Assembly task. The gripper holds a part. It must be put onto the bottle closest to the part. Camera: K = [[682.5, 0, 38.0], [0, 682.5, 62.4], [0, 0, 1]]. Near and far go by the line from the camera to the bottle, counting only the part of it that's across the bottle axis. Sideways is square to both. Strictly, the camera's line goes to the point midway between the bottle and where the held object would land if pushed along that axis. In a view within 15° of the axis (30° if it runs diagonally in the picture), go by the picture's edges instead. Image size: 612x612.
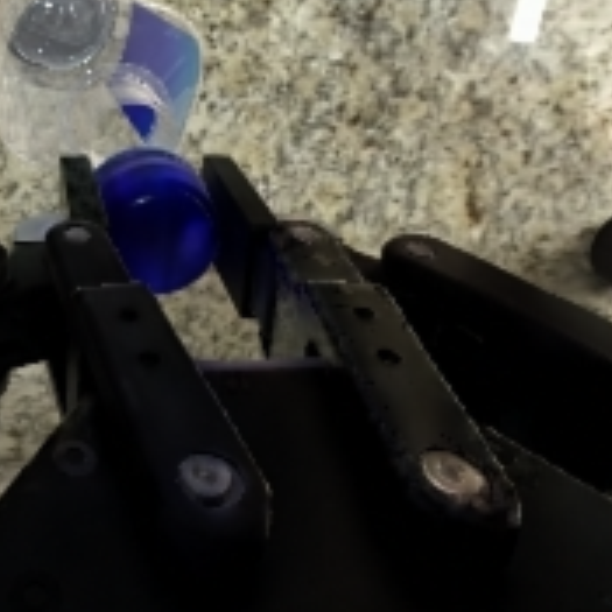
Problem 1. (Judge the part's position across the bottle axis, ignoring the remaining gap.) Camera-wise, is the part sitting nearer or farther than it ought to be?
farther
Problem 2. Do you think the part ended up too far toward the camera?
No
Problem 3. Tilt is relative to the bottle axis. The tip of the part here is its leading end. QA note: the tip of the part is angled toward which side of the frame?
Right
